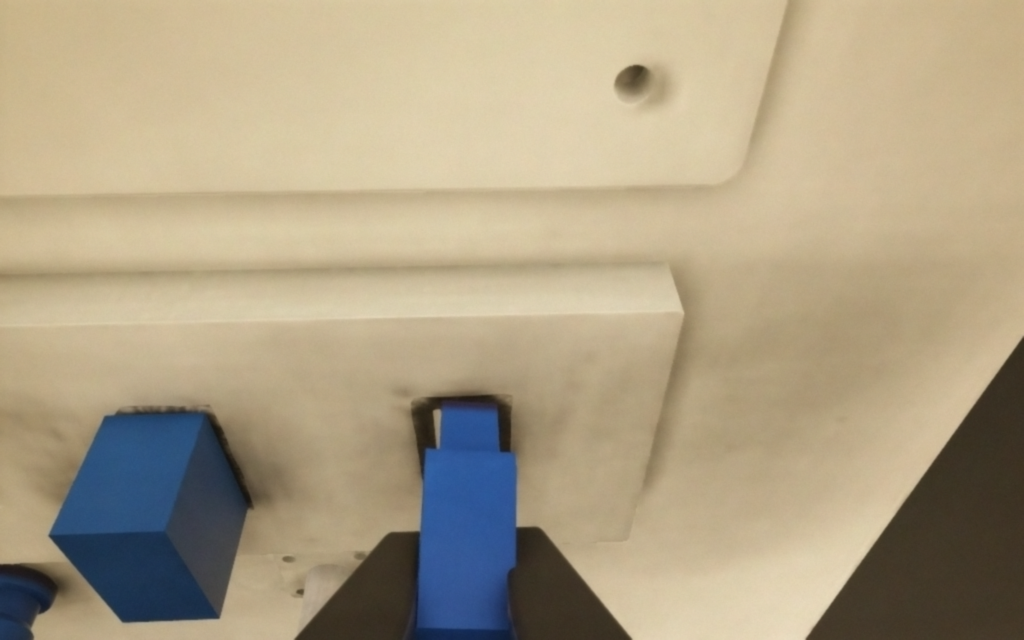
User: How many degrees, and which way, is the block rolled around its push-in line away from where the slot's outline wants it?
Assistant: 6.3° clockwise.
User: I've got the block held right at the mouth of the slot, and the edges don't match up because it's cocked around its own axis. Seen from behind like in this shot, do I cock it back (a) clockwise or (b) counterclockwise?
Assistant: b
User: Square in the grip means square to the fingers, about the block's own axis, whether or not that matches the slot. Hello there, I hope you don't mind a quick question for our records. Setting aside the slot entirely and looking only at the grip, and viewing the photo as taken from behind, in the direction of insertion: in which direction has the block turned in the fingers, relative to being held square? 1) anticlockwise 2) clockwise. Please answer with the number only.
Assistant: 2
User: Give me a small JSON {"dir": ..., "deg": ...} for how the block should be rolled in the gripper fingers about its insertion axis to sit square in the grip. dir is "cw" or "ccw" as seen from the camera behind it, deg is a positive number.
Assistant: {"dir": "ccw", "deg": 6.1}
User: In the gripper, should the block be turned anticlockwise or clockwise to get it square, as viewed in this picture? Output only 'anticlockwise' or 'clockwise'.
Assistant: anticlockwise
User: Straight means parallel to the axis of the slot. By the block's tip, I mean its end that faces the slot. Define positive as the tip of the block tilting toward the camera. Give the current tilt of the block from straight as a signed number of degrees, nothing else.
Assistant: -12.0
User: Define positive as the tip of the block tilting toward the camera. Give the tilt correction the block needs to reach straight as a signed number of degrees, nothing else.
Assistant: 12.0
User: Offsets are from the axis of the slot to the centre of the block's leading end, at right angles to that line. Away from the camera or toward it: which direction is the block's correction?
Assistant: Away from the camera.
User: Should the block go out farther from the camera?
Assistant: Yes
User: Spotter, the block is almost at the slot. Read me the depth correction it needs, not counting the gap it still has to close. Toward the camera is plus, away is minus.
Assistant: -4.7 mm
